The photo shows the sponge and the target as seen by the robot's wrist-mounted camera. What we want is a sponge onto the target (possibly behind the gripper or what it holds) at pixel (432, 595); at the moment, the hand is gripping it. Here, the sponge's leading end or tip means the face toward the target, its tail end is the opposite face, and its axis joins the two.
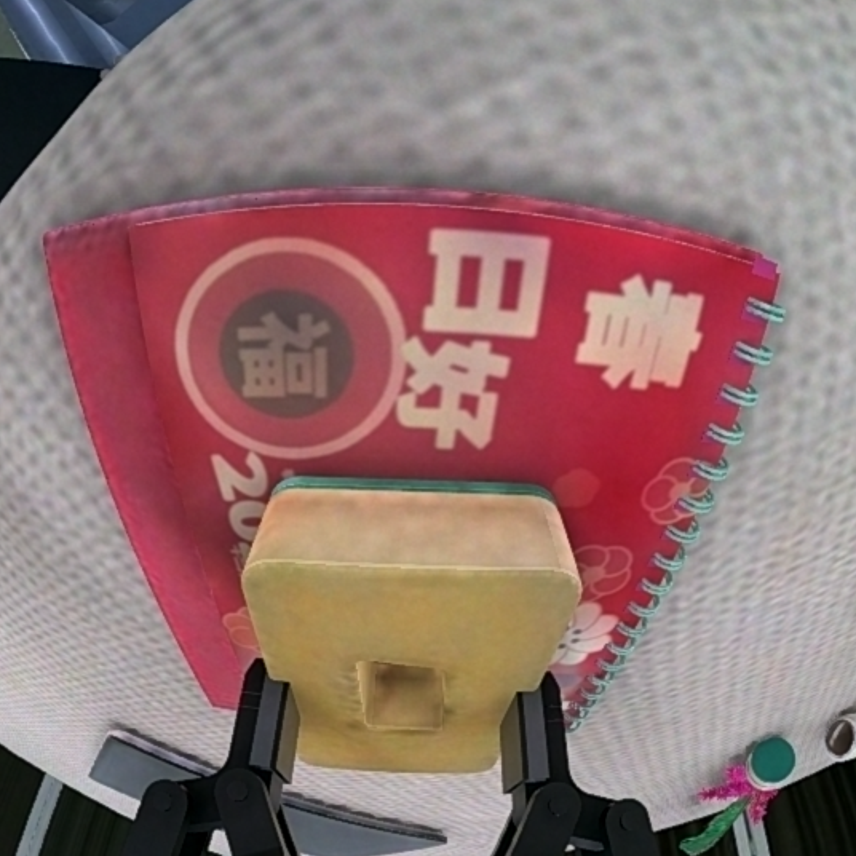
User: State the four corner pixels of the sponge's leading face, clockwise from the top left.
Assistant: (261, 471), (562, 484), (486, 709), (310, 701)
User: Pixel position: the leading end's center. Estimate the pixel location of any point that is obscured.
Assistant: (403, 626)
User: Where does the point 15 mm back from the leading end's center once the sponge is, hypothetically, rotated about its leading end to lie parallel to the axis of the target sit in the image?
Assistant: (401, 667)
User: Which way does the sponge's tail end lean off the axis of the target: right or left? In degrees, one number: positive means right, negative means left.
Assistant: +1
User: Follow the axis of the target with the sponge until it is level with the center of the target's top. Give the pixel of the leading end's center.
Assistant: (404, 617)
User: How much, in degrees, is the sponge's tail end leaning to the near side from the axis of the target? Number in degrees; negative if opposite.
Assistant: 0
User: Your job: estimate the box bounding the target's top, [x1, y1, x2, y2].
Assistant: [112, 222, 783, 738]
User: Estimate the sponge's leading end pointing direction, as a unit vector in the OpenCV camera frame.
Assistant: [0.04, -0.62, 0.78]
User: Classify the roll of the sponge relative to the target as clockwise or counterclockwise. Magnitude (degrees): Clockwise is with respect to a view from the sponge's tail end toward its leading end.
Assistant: 0 degrees
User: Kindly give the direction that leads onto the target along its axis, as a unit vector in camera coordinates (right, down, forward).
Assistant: [0.06, -0.61, 0.79]
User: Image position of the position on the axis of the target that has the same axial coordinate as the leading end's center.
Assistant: (432, 604)
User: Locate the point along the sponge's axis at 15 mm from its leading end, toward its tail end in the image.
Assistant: (402, 667)
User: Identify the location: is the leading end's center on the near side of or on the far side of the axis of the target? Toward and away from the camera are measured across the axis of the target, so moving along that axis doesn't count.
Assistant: Far side
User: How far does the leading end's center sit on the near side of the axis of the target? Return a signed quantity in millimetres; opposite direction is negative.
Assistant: -11.1
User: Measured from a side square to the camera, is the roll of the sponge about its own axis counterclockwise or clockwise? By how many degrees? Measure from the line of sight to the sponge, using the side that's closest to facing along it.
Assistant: 1 degree clockwise
